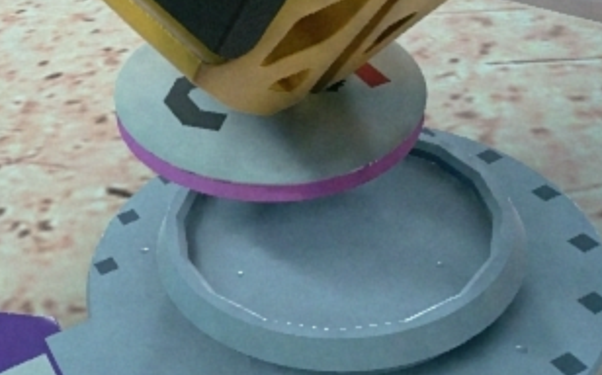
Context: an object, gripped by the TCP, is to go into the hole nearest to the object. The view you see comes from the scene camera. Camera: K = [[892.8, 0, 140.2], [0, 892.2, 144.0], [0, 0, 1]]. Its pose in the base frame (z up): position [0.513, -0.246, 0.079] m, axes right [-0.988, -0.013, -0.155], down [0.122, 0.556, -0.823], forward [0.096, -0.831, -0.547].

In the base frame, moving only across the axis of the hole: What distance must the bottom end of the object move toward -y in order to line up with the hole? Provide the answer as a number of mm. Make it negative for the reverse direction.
-4.4

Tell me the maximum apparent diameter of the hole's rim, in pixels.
316 px

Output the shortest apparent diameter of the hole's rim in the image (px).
196 px

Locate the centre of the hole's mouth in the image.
(333, 213)

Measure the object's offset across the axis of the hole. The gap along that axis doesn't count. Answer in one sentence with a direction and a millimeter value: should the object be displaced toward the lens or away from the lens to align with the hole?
It should be displaced 3.7 mm toward the lens.

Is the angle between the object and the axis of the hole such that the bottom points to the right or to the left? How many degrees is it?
left, 5°

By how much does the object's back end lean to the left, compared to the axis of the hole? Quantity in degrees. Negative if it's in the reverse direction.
-5

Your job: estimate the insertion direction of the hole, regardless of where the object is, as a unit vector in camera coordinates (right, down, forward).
[0.15, 0.82, 0.55]

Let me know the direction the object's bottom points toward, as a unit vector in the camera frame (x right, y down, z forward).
[0.08, 0.79, 0.61]

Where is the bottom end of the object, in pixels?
(266, 103)

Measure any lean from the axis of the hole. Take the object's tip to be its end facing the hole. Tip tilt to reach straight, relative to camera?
4° toward the camera.

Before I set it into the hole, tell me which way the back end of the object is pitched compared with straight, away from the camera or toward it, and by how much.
Toward the camera by 4°

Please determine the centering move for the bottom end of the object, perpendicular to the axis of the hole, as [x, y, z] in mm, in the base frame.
[-7.4, 4.4, 0.0]

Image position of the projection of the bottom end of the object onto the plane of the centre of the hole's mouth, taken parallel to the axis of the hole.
(275, 200)

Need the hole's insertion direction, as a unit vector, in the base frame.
[0.00, 0.00, -1.00]

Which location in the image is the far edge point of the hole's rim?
(323, 128)

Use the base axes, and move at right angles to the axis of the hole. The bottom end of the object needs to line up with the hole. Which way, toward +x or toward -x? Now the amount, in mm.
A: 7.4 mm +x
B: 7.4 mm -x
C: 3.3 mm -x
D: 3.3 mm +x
B
